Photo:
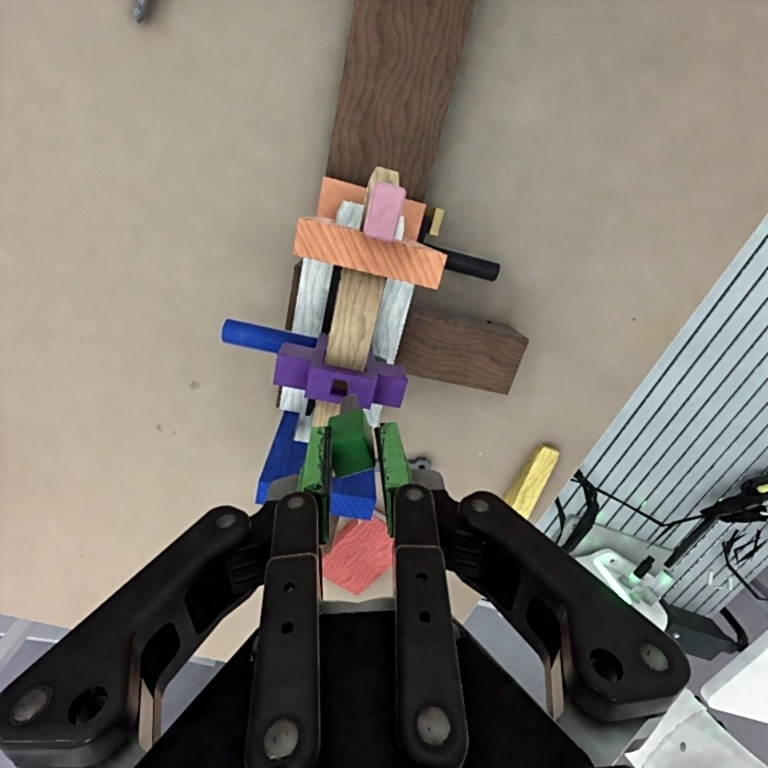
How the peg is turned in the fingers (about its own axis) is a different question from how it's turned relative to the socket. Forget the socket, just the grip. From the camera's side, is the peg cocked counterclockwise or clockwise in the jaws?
counterclockwise

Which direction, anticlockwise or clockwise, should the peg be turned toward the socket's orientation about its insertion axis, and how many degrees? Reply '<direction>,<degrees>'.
clockwise,30

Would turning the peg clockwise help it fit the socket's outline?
Yes.

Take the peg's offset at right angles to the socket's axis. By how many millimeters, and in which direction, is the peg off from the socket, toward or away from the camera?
2.0 mm toward the camera

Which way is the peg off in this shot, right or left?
It's off to the right.
